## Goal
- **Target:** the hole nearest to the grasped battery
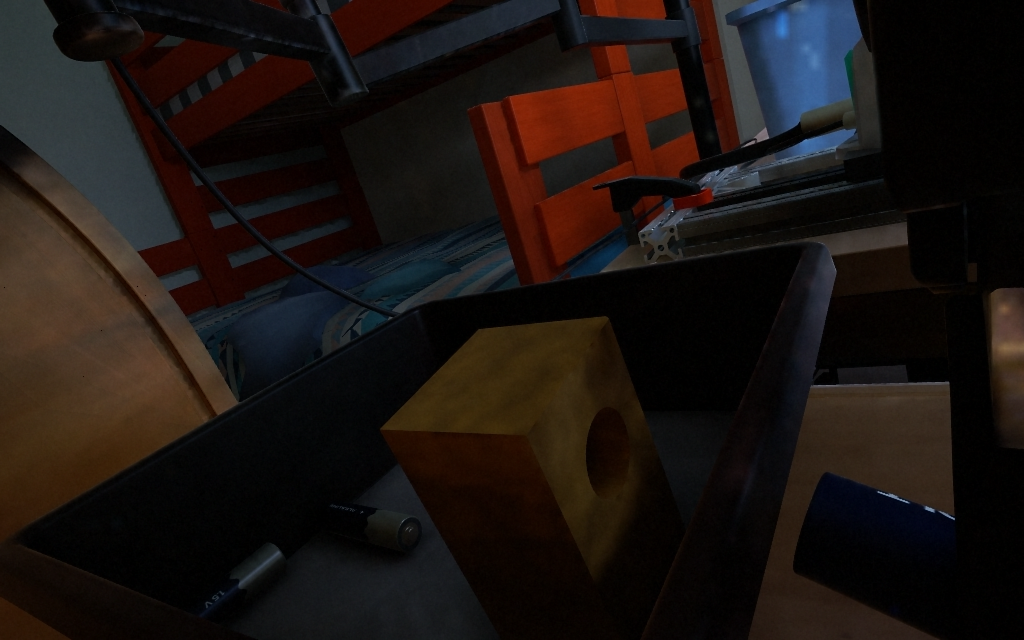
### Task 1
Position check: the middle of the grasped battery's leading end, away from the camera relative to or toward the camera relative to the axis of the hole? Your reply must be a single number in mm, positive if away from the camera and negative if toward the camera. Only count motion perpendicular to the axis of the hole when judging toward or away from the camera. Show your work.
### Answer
Leading end at x=809, y=520, hole at x=609, y=453
Gap along the axis ≈ 28.8 mm
Pushed straight in, it lands at x=615, y=499
Its miss has a component of 7.6 px away from the camera
Scale that way ≈ 2.9 px/mm
Offset = 7.6 / 2.9 = 2.6 mm
Answer: 2.6

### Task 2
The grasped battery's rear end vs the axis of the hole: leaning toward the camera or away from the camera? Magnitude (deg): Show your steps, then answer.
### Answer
If it were straight, the grasped battery would be seen about 79° from end-on
It's seen about 85° from end-on
Its rear end leans 85 - 79 = 6° away from the camera, so its leading end points toward the camera
Answer: 6° away

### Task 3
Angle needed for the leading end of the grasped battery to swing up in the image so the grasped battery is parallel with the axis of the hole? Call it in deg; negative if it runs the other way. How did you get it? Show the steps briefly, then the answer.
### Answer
Leading end at x=809, y=520
10 mm back along its center line: x=895, y=556
If it were straight, that would be at x=898, y=530
The difference has a component of 26.5 px down in the image
At about 8.61 px/mm, that's 26.5 / 8.61 = 3.1 mm
Its rear end leans asin(3.1 / 10) = 18° that way, so its leading end points up in the image
Answer: -18

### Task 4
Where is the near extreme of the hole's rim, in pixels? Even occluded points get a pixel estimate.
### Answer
x=585, y=449

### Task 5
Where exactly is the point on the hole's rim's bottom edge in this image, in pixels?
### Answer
x=607, y=501

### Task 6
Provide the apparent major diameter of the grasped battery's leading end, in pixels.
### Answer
107

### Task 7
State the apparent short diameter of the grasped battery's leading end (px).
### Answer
11

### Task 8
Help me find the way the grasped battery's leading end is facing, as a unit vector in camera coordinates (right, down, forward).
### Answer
[-0.78, -0.24, 0.58]

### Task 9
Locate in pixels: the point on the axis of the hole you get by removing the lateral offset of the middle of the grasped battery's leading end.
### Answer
x=802, y=464
